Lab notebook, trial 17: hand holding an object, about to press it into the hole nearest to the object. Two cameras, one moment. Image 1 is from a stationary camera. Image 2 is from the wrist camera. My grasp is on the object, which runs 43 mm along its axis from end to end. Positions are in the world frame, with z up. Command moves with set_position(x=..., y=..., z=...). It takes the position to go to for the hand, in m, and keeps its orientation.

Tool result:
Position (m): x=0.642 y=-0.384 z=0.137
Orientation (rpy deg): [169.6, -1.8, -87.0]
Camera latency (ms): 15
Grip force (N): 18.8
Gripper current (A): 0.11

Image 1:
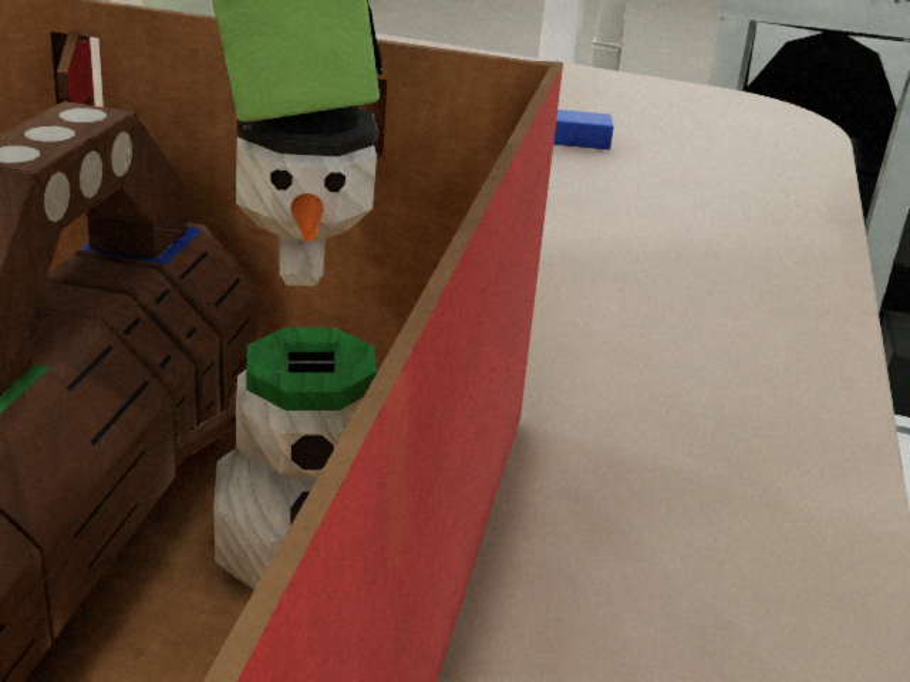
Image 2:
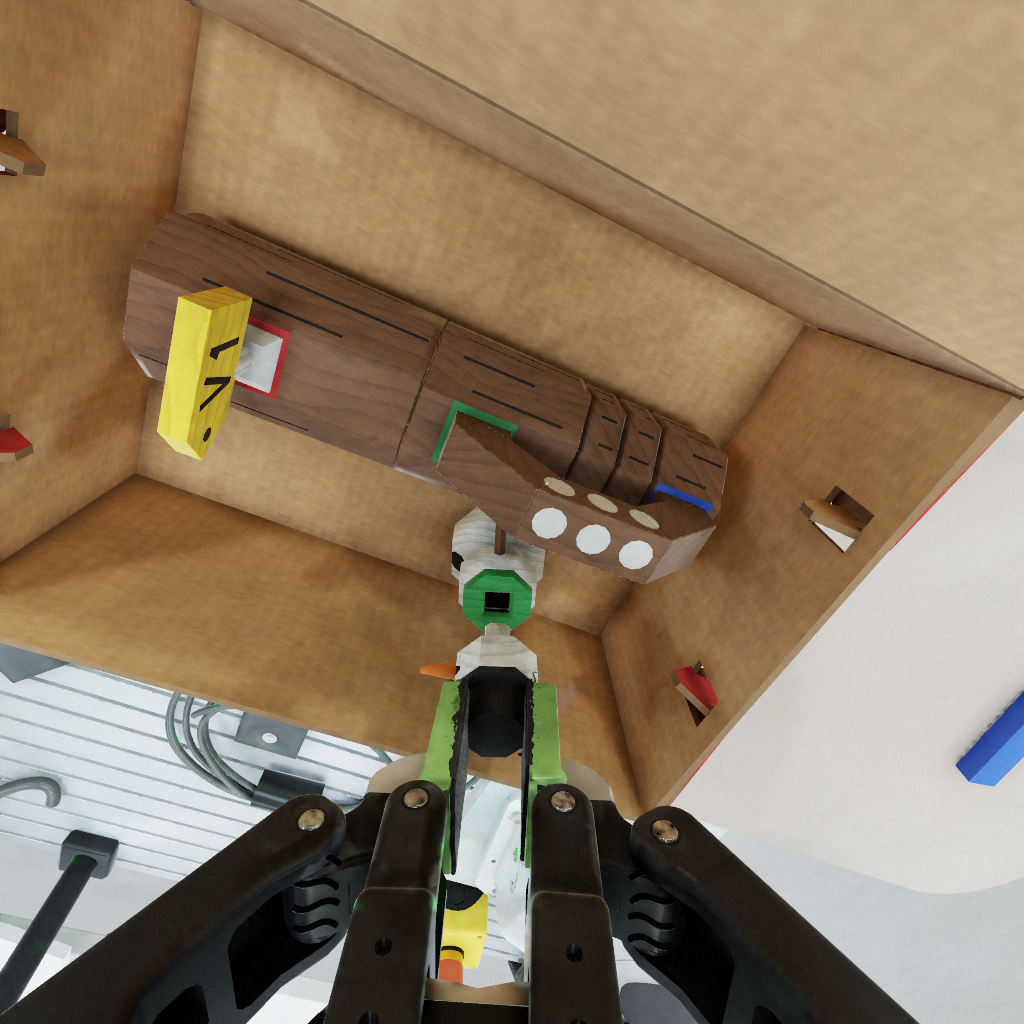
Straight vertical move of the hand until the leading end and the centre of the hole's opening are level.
set_position(x=0.642, y=-0.384, z=0.120)
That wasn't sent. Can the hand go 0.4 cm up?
set_position(x=0.642, y=-0.384, z=0.141)
